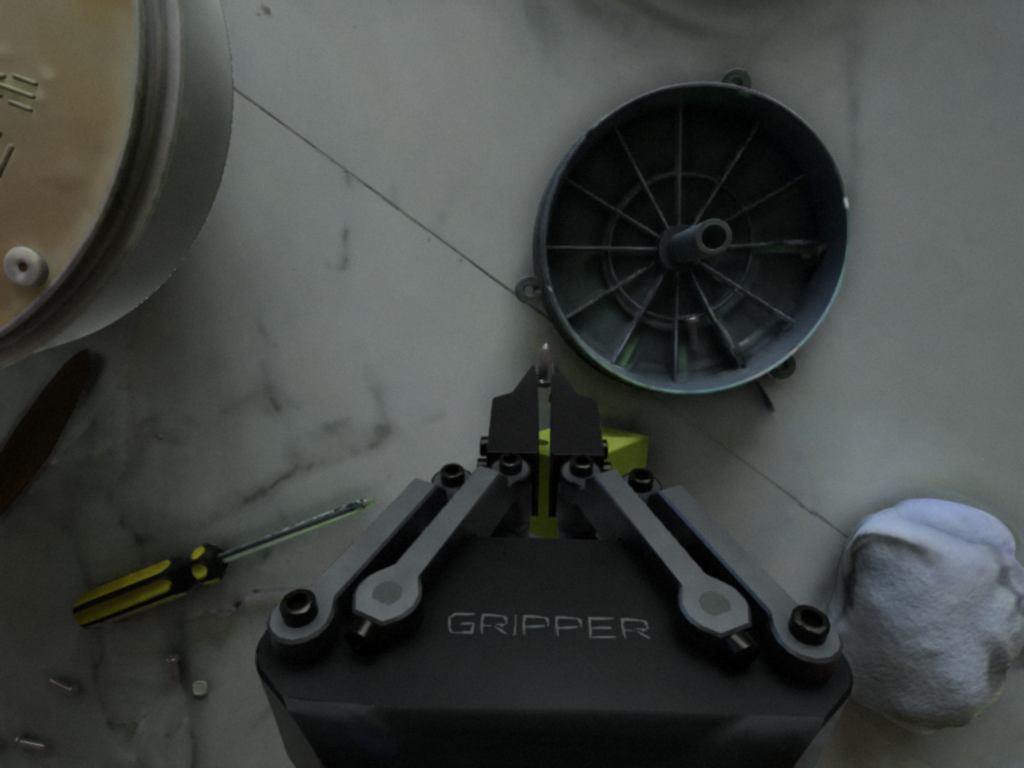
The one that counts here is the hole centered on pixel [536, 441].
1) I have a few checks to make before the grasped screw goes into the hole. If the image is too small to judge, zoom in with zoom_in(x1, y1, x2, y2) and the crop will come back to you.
zoom_in(450, 310, 620, 480)
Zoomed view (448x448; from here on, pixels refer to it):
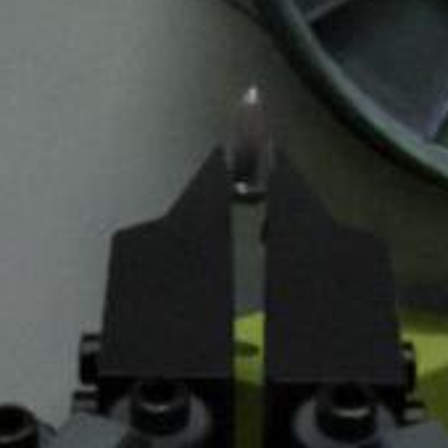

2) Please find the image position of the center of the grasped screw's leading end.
(240, 204)

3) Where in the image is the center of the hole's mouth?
(229, 347)

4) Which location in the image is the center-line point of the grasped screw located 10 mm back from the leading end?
(249, 125)

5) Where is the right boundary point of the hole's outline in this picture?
(261, 350)

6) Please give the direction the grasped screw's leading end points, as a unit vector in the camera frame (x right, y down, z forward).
[-0.10, 0.99, 0.14]

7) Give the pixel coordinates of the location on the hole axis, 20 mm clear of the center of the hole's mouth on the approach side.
(240, 201)

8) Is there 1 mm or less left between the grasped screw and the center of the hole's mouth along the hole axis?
no

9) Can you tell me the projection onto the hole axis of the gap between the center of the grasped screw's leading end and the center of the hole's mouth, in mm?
21

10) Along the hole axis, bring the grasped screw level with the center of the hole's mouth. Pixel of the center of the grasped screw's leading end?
(228, 363)

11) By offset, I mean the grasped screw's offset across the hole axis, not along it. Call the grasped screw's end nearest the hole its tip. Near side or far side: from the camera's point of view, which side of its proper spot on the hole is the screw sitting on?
Near side

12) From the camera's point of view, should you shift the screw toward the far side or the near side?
The far side

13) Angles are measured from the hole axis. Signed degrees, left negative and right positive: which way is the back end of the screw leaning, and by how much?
+2°

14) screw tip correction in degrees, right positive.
2
